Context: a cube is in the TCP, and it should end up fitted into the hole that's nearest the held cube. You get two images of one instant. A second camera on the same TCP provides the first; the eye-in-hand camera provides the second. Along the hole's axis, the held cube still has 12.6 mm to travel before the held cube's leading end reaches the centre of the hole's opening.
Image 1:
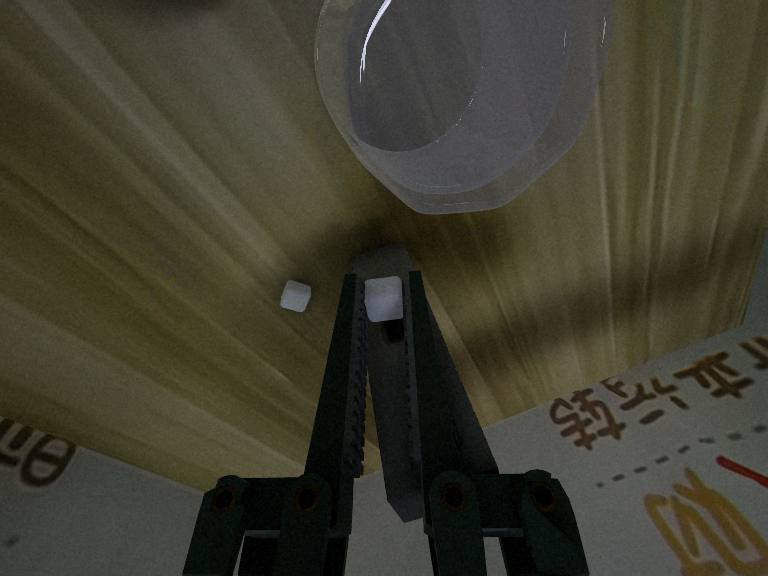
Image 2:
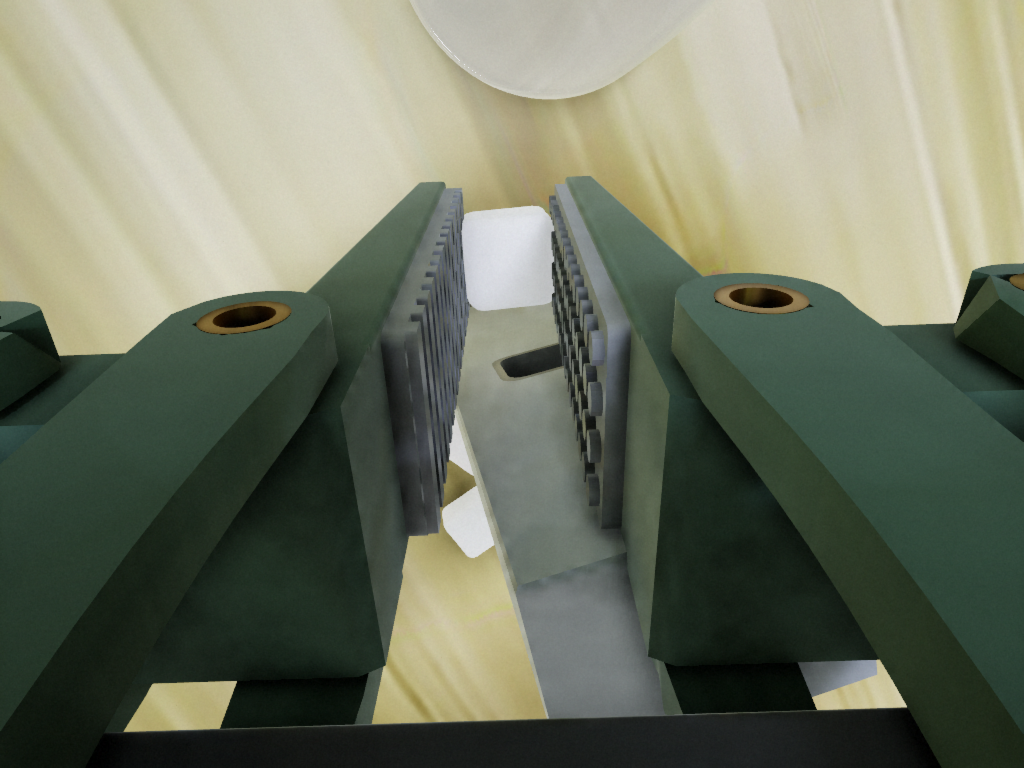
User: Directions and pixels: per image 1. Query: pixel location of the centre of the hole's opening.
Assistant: [403, 325]
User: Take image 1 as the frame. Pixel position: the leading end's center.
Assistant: [386, 311]
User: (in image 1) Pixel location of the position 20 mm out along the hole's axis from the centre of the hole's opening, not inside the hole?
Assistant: [392, 294]
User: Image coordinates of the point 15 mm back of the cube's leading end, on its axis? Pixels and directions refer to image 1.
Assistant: [382, 288]
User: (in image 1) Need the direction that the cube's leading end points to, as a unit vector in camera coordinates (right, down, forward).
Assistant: [0.12, 0.69, 0.71]
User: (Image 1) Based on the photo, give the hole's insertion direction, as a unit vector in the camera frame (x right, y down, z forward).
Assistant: [0.26, 0.74, 0.62]
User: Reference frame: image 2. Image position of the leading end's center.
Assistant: [511, 301]
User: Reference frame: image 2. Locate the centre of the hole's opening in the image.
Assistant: [549, 357]
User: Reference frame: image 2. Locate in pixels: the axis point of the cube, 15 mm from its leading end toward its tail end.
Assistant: [504, 218]
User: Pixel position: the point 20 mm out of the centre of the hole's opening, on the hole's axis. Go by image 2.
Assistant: [527, 254]
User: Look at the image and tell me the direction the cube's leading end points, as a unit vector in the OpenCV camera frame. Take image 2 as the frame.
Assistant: [0.08, 0.91, 0.41]
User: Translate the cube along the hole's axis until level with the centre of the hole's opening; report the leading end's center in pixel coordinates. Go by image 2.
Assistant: [526, 365]
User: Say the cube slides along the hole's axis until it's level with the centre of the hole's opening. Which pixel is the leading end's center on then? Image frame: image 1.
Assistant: [393, 330]
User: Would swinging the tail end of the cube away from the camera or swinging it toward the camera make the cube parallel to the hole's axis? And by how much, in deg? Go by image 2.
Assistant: away, 6°
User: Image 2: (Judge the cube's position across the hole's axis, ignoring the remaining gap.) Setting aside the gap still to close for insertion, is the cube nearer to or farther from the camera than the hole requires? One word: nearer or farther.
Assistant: nearer
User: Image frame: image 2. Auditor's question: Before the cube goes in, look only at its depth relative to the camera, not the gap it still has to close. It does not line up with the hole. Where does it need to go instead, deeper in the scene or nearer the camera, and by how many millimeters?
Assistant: Deeper in the scene, 2 mm
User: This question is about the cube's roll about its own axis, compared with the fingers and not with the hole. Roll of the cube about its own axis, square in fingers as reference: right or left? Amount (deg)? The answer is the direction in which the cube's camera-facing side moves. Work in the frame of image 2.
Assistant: right, 6°
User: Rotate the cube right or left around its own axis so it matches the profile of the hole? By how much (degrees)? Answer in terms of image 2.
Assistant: right, 5°
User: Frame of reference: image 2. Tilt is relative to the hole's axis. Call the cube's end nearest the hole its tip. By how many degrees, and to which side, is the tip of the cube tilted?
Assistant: 8° to the left
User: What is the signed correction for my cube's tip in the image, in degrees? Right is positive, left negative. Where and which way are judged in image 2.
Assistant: 8°
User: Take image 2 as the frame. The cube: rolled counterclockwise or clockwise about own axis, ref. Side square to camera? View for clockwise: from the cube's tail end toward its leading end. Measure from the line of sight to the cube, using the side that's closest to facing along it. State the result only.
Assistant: counterclockwise
